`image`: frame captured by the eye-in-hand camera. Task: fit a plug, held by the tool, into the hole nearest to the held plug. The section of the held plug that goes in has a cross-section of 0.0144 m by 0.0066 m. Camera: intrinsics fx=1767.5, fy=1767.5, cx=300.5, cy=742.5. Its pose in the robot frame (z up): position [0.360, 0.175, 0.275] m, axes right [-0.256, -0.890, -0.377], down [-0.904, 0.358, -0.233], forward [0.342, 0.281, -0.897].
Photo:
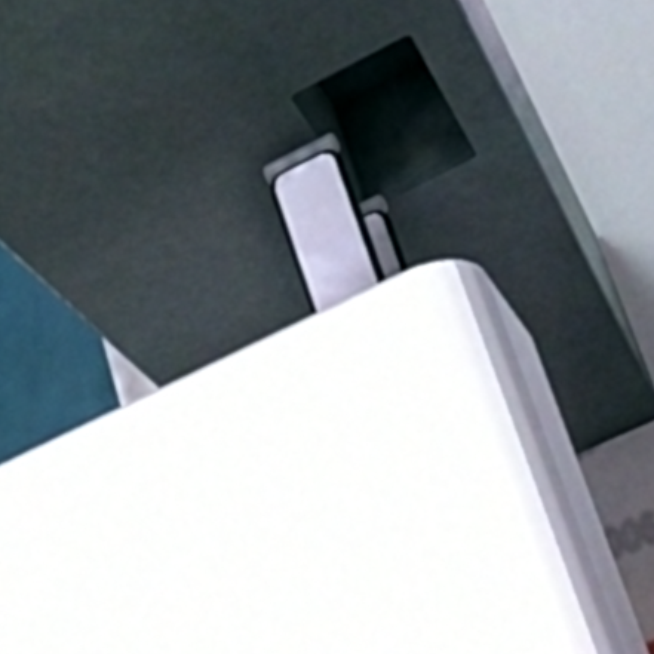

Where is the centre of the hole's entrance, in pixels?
(387, 127)

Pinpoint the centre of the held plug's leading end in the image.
(324, 181)

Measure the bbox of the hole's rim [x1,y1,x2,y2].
[289, 33, 477, 210]

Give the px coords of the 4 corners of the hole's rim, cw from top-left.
(289, 96), (409, 33), (477, 156), (368, 210)

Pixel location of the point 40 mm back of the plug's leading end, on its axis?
(471, 602)

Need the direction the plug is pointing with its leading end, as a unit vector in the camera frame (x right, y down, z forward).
[-0.30, -0.93, 0.23]

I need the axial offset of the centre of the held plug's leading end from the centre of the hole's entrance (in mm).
1.7 mm

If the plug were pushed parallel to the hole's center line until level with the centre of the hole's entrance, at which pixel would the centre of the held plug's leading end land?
(319, 166)

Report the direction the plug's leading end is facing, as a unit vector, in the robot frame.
[0.99, -0.01, 0.12]

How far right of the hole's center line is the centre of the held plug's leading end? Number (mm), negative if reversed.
-6.6

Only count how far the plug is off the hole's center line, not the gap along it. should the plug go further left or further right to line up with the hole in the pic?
further right

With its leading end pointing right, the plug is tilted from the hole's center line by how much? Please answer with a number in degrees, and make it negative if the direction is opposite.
-1

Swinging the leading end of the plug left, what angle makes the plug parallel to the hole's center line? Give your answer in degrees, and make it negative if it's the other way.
-1

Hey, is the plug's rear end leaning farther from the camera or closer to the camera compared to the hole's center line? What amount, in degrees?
farther, 7°

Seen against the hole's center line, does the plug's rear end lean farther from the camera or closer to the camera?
farther

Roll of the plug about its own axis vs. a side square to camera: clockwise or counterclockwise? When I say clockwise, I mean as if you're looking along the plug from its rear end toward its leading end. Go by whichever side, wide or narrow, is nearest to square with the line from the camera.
counterclockwise

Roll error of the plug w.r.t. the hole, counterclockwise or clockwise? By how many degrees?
0°

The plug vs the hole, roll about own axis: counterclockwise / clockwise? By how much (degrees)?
0°

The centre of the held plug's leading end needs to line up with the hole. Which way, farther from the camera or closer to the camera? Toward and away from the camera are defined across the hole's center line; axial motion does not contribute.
closer

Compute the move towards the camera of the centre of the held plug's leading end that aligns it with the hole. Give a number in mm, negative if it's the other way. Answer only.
1.6

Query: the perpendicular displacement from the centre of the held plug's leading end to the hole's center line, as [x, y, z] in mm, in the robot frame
[0.0, -6.7, 0.5]

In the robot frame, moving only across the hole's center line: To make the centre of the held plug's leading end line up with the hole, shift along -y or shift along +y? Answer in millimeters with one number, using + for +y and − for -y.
-6.7

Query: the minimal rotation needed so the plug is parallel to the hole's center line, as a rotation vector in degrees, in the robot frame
[0, 7, 0]
